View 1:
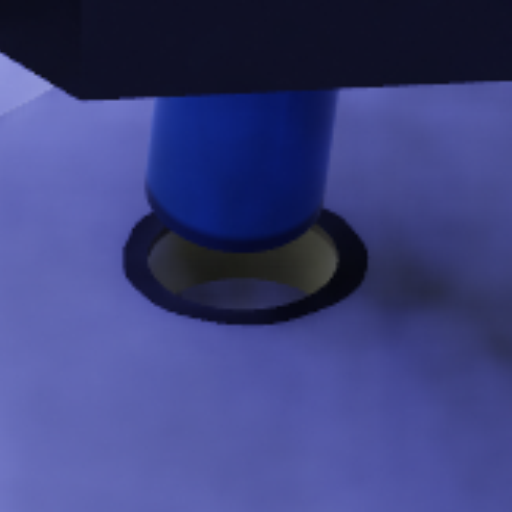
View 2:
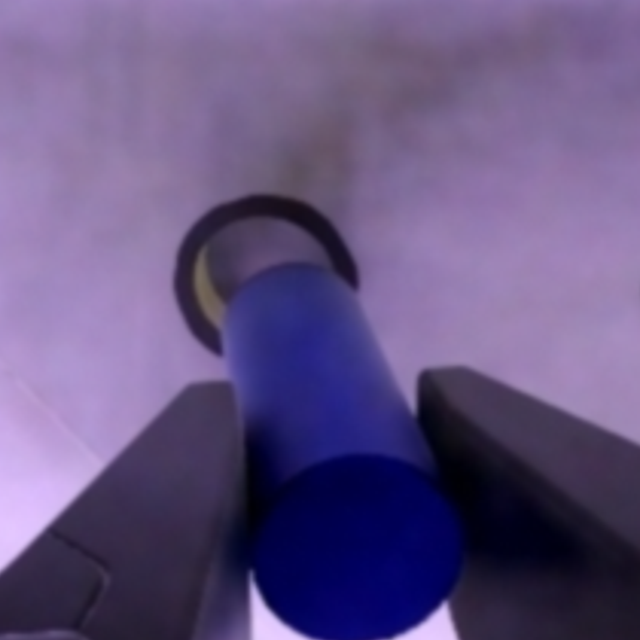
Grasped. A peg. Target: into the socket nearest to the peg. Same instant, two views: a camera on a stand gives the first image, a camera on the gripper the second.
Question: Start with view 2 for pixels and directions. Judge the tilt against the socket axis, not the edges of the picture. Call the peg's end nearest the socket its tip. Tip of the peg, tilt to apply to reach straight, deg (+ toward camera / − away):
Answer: 8°

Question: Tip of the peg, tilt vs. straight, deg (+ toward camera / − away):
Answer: -8°

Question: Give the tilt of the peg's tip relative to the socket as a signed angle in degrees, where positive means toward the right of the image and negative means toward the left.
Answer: -10°

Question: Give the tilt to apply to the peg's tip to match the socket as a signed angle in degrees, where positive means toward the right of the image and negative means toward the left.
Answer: +10°

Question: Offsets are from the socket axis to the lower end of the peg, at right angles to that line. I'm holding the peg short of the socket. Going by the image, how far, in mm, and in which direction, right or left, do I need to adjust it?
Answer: 4.7 mm, left

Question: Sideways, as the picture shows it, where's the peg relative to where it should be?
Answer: Too far right
